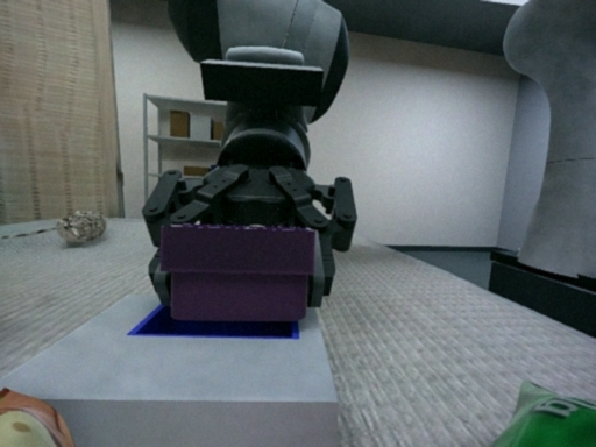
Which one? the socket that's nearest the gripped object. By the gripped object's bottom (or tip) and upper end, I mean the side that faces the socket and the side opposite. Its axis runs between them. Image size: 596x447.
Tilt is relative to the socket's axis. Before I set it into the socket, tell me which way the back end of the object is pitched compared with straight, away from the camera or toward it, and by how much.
Away from the camera by 6°
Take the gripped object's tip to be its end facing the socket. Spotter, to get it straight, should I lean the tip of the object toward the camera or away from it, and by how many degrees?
Away from the camera, 6°
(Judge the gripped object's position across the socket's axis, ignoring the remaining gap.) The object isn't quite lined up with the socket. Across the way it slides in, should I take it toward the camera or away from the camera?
away
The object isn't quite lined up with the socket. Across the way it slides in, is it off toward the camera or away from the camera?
toward
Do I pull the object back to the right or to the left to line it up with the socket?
left
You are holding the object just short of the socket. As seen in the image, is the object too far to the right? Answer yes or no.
Yes
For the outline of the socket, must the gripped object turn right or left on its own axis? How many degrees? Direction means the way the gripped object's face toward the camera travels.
1° left
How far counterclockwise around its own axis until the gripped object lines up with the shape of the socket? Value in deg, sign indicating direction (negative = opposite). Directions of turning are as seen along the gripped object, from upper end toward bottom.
-1
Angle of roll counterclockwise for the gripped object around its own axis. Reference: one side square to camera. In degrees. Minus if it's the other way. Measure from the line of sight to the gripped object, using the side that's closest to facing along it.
-7
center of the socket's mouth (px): (224, 317)
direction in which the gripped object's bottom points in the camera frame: [-0.03, 1.00, 0.02]
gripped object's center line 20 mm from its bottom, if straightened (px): (243, 268)
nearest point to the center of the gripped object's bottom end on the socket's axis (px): (224, 308)
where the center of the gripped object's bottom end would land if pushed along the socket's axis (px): (242, 317)
